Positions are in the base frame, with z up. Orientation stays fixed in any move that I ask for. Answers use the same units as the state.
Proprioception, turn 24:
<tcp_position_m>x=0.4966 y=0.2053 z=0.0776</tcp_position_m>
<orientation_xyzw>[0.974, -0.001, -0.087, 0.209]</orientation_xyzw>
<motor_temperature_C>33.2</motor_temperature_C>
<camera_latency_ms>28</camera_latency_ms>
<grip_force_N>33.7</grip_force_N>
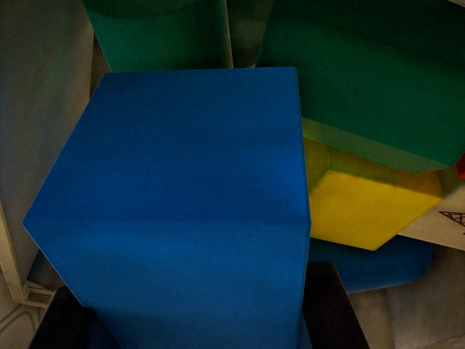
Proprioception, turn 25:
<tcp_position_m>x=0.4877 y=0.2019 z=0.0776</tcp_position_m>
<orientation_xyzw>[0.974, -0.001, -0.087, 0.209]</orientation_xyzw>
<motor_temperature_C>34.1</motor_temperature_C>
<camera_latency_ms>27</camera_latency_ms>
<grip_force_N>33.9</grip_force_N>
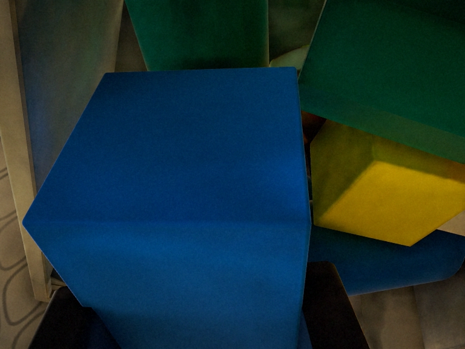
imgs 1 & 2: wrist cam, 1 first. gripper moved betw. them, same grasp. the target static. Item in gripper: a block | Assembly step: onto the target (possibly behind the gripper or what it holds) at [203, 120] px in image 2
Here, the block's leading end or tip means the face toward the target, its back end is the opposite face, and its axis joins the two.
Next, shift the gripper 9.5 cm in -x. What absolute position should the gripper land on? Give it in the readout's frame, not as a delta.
x=0.3927 y=0.2019 z=0.0776
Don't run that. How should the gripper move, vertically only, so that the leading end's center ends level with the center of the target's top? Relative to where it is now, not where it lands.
x=0.0000 y=0.0000 z=-0.0206
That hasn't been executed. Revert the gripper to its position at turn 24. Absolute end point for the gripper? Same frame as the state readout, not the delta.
x=0.4966 y=0.2053 z=0.0776
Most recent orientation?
[0.974, -0.001, -0.087, 0.209]
